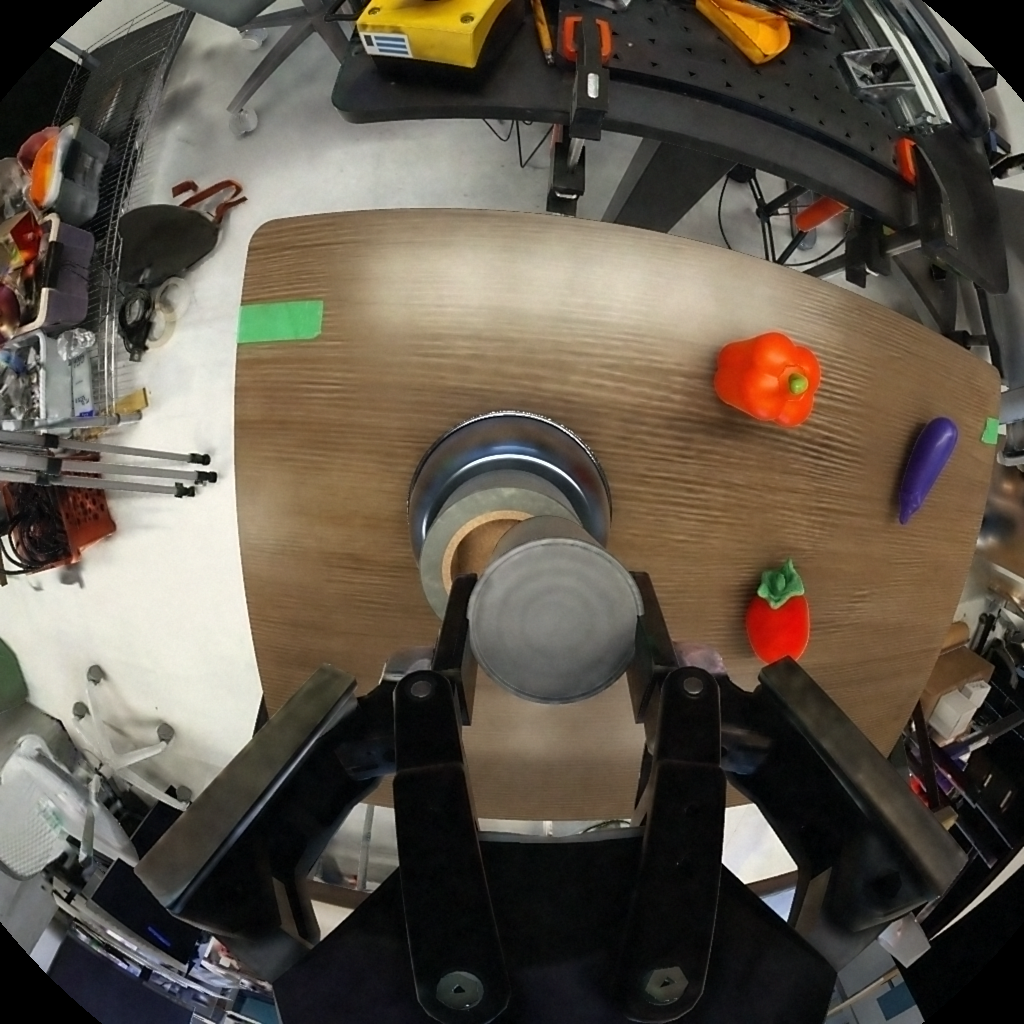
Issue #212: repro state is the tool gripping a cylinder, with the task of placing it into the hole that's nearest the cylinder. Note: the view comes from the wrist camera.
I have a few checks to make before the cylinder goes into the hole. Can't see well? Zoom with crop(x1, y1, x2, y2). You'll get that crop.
crop(380, 460, 700, 780)
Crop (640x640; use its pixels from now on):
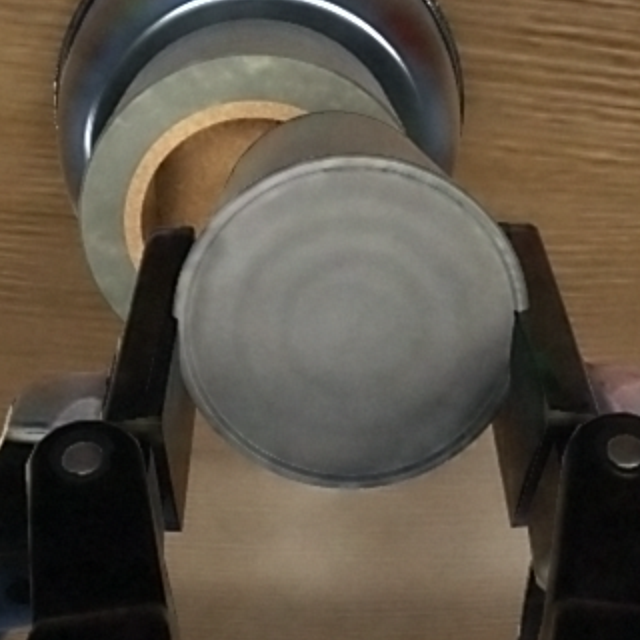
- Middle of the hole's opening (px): (254, 227)
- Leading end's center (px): (332, 224)
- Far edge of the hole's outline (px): (264, 327)
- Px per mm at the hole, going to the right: 5.1
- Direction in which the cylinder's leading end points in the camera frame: [0.04, -0.07, 1.00]
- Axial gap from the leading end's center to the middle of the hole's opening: 6.5 mm
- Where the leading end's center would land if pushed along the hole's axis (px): (330, 211)
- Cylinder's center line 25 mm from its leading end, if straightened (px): (344, 281)

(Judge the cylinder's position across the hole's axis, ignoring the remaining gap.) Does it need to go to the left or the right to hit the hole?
left

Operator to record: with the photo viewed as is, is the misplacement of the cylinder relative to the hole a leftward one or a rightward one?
Rightward

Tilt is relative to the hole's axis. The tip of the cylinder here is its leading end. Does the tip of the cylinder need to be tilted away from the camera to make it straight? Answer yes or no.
no

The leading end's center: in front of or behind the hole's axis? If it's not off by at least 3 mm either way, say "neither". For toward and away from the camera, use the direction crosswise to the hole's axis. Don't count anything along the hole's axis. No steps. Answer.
neither

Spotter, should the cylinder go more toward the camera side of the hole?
No

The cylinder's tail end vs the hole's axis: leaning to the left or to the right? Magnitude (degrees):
1° left
